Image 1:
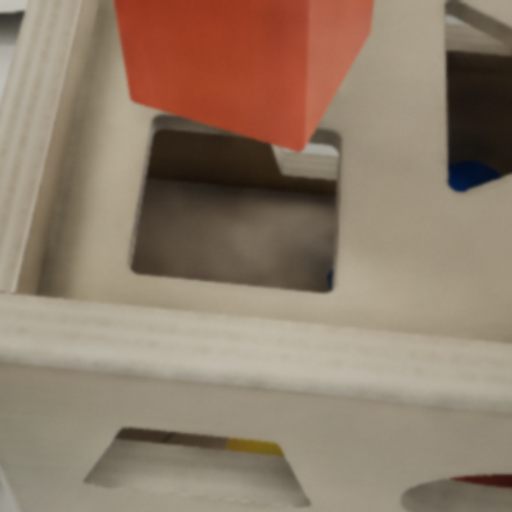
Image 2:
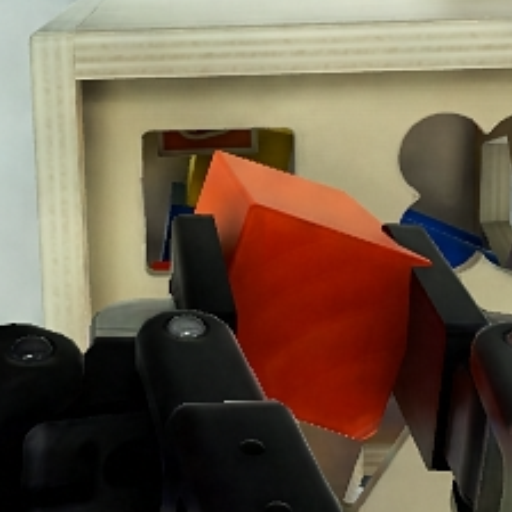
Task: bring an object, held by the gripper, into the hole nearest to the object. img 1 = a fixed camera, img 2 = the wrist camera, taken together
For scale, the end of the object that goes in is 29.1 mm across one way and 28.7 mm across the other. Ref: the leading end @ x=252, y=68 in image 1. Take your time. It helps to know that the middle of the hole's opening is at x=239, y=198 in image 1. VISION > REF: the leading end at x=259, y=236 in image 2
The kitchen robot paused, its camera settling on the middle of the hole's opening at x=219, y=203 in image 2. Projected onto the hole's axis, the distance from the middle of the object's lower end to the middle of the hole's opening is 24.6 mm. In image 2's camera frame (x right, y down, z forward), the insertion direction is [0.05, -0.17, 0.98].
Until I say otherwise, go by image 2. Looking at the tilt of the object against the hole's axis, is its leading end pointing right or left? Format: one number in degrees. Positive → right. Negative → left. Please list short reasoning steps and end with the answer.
Leading end at x=259, y=236
50 mm back along its center line: x=300, y=304
If it were straight, that would be at x=281, y=334
The difference has a component of 23.5 px right
At about 6.43 px/mm, that's 23.5 / 6.43 = 3.7 mm
Its tail end leans asin(3.7 / 50) = 4° that way, so its leading end points left
Answer: -4

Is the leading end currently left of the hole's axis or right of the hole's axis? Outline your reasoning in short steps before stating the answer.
Leading end at x=259, y=236, hole at x=219, y=203
Gap along the axis ≈ 24.6 mm
Pushed straight in, it lands at x=251, y=203
Its miss has a component of 32.1 px right
Scale that way ≈ 4.38 px/mm
Offset = 32.1 / 4.38 = 7.3 mm
Answer: Right

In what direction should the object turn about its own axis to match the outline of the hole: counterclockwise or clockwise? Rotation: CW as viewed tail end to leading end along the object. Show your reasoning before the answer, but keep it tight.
Across its leading end, its midline runs from x=236, y=302 to x=281, y=170
Matched to the hole, that would run from x=260, y=305 to x=257, y=166
So it's rolled about 20° clockwise
Answer: Counterclockwise

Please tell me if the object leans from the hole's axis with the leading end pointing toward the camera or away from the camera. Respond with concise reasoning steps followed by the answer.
If it were straight, the object would be seen about 18° from end-on
It's seen about 14° from end-on
Its tail end leans 18 - 14 = 4° toward the camera, so its leading end points away from the camera
Answer: Away

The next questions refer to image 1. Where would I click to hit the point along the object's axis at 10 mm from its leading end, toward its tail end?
x=251, y=17

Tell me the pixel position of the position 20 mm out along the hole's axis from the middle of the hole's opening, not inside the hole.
x=246, y=123

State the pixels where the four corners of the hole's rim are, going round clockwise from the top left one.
x=153, y=113, x=342, y=131, x=336, y=293, x=126, y=273

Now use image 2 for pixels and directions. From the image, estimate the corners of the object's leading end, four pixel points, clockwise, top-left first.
x=214, y=148, x=348, y=191, x=302, y=322, x=170, y=281

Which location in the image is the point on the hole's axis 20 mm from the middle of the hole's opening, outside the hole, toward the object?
x=222, y=229

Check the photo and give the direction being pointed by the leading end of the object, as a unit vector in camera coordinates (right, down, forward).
[0.00, -0.08, 1.00]

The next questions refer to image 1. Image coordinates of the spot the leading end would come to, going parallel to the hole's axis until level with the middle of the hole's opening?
x=243, y=165
